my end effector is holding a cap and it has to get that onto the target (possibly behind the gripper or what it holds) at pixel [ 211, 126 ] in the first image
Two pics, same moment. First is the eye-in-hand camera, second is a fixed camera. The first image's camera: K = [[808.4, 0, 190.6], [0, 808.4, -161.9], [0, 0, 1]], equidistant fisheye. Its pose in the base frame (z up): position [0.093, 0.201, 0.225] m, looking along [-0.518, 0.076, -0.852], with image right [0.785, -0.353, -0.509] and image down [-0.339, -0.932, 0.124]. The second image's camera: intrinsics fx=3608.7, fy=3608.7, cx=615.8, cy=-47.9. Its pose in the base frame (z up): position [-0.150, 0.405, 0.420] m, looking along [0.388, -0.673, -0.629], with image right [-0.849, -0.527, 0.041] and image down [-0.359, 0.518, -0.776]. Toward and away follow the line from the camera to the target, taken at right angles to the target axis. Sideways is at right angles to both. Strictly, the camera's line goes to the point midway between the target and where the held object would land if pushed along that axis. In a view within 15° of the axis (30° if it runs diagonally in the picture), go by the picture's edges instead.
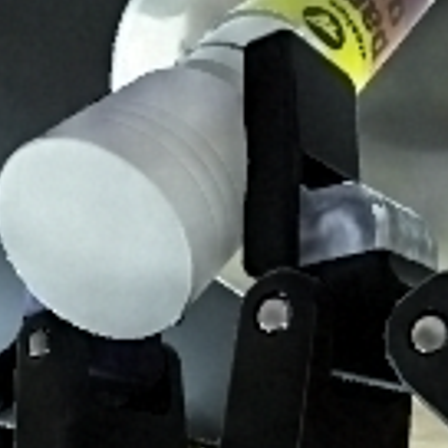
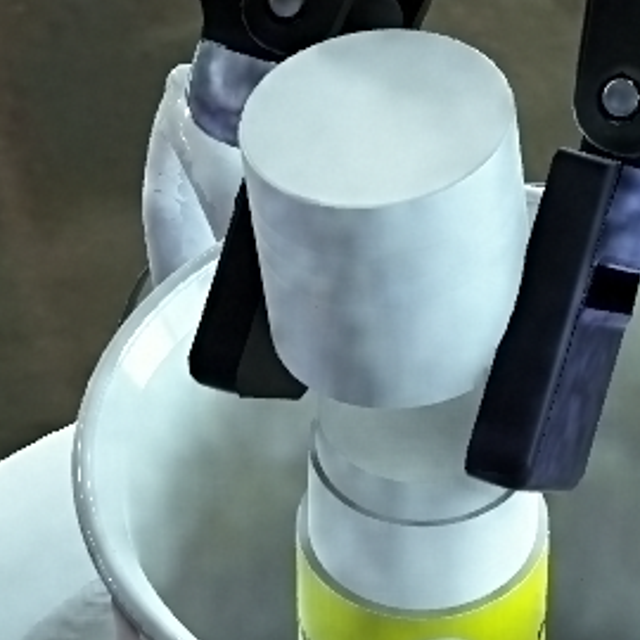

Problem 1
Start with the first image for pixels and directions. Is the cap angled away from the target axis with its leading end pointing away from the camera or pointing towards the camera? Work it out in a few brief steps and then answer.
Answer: If it were straight, the cap would be seen about 42° from end-on
It's seen about 36° from end-on
Its rear end leans 42 - 36 = 6° towards the camera, so its leading end points away from the camera
Final answer: Away
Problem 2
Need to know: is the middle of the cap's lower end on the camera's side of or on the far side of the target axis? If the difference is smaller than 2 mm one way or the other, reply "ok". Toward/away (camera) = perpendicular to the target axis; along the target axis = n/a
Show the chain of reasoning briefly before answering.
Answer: The first image: leading end at x=190, y=157, target at x=211, y=126
The second image: leading end at x=404, y=314, target at x=423, y=401
Let g be the gap along the axis, d the offset away from the first image's camera, and s the offset downward in the first image
s ≈ 1.7 mm
In the first image it looks 5.7 mm out along the axis: 0.64 g + 0.77 d - 0.01 s = 5.7
In the second image it looks -2.3 mm across the axis (right is positive): 0.99 d + 0.16 s = -2.3
Solving: g = 12.1 mm, d = -2.6 mm
Final answer: Camera's side
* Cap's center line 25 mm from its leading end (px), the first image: x=105, y=227
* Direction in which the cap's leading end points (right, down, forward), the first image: [0.44, -0.05, 0.90]
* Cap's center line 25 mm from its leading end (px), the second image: x=380, y=148
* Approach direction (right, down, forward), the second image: [-0.04, 0.78, 0.63]
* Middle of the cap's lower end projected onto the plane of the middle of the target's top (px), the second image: x=404, y=388
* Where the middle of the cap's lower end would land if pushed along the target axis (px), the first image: x=227, y=126
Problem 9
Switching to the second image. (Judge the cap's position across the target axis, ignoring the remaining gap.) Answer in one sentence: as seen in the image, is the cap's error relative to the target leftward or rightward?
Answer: Its error is leftward.
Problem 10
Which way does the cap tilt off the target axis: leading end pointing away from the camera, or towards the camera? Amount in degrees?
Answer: Towards, 1 degree
